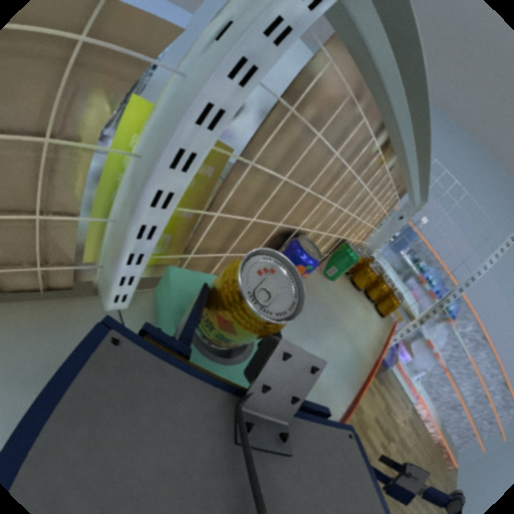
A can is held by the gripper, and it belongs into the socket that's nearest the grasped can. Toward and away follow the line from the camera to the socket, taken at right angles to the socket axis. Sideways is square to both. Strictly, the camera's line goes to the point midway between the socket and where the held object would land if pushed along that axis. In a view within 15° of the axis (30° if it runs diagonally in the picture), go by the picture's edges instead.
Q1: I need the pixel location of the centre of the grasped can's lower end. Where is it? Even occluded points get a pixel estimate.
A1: (222, 318)
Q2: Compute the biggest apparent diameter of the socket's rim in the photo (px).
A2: 65 px
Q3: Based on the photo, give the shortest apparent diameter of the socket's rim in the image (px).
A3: 48 px
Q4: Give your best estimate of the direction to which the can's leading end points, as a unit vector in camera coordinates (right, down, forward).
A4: [-0.53, 0.47, 0.70]
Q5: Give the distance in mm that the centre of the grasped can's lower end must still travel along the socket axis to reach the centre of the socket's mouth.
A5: 16.9 mm
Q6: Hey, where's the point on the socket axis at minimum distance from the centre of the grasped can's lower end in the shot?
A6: (229, 321)
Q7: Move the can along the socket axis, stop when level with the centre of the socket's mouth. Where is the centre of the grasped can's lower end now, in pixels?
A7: (214, 325)
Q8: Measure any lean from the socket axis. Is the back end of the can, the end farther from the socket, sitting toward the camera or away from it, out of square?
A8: Toward the camera
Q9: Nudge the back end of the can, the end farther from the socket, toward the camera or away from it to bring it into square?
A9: Away from it
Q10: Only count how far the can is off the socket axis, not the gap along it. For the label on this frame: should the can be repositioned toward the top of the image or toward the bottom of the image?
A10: Bottom
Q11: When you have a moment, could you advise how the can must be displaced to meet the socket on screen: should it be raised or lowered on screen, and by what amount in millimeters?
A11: Lowered, 7.7 mm
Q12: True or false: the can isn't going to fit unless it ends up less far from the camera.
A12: False
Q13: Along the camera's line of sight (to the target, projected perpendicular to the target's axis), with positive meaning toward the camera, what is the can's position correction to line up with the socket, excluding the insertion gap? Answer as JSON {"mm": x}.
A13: {"mm": -5.2}
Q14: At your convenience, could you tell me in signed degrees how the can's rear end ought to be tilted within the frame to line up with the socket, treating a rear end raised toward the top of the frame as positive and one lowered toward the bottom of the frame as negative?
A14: +5.9°
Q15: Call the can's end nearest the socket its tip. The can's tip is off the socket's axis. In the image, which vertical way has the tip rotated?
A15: Up
